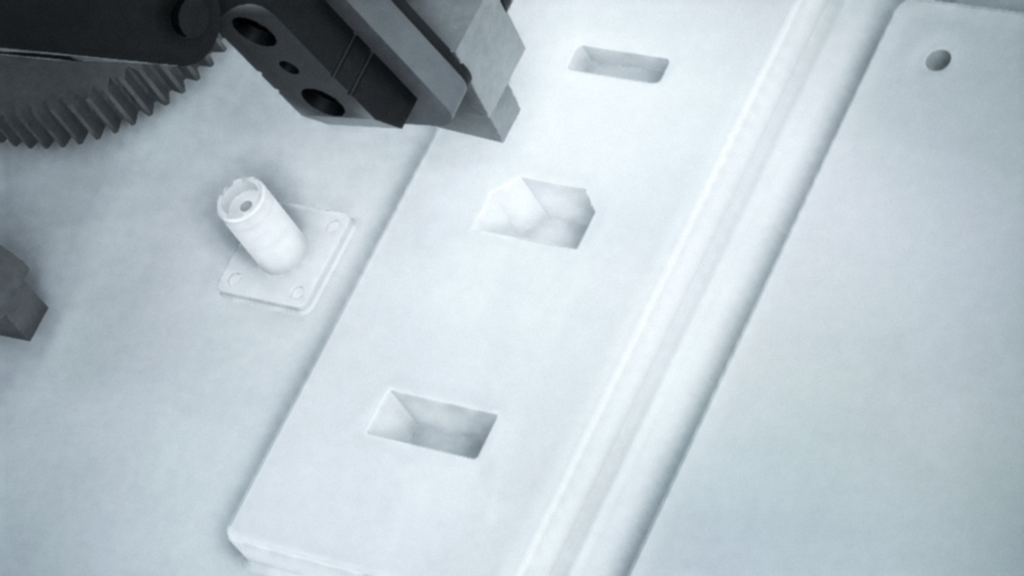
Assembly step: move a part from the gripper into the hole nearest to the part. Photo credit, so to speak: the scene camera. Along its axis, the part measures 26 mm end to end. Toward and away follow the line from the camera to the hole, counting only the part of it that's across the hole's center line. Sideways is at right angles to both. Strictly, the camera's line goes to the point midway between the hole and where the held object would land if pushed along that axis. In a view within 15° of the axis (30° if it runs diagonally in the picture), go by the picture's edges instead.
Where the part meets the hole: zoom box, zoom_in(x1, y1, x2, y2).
zoom_in(210, 0, 650, 440)
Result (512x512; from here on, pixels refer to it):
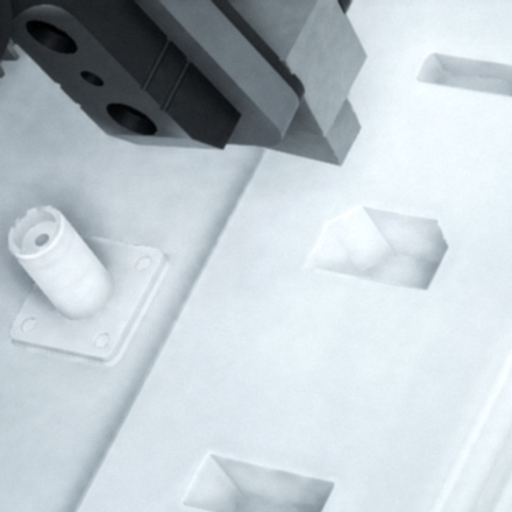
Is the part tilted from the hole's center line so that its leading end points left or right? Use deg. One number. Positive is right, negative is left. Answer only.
-4
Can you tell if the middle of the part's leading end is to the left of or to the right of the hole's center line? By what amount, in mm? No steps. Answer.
0.2 mm left
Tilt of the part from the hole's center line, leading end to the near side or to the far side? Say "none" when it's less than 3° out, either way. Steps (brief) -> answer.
If it were straight, the part would be seen about 44° from end-on
It's seen about 39° from end-on
Its back end leans 44 - 39 = 5° to the near side, so its leading end points to the far side
So: far side
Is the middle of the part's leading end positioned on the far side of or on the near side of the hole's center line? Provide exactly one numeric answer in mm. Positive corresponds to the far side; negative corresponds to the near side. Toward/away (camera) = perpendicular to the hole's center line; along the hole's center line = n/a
+1.7
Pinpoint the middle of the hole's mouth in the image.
(380, 245)
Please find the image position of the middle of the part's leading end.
(296, 126)
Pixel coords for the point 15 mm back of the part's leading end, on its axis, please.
(259, 55)
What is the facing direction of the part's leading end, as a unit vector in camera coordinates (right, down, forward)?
[0.29, 0.52, 0.80]
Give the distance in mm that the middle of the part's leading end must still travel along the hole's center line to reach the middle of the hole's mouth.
24.7 mm
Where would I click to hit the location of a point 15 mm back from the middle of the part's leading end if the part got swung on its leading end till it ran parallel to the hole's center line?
(246, 53)
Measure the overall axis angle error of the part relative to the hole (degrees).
7
